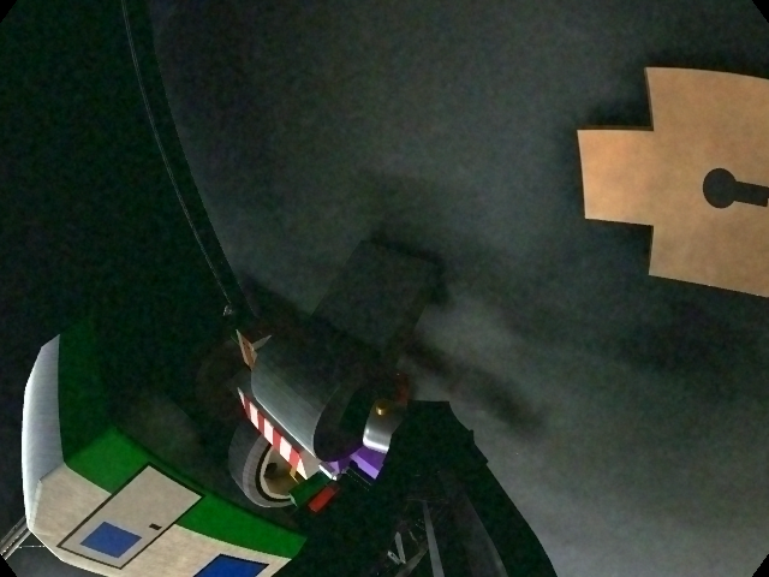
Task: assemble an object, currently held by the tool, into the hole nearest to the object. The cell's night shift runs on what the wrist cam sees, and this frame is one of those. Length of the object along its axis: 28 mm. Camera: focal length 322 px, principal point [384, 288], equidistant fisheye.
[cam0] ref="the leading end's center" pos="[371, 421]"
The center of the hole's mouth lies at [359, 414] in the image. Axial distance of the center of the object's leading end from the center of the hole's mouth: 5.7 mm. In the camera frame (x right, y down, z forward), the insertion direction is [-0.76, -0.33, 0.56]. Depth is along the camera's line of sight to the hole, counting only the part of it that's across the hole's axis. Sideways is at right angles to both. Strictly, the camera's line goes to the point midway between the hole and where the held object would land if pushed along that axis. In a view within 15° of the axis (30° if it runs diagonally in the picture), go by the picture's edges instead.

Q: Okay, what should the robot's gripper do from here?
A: Swing the object's back end 18° toward the bottom of the picture and 13° to the near side, pivoting on its leading end. Then guide it straight in.
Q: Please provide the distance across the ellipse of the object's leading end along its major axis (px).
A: 51 px
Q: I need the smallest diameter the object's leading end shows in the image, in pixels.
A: 10 px
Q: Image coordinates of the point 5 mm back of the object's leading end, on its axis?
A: [384, 425]
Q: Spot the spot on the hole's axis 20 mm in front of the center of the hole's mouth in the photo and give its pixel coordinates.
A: [401, 443]
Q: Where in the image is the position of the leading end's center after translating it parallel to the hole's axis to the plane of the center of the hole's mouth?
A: [360, 413]
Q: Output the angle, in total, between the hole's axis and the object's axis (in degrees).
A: 22°
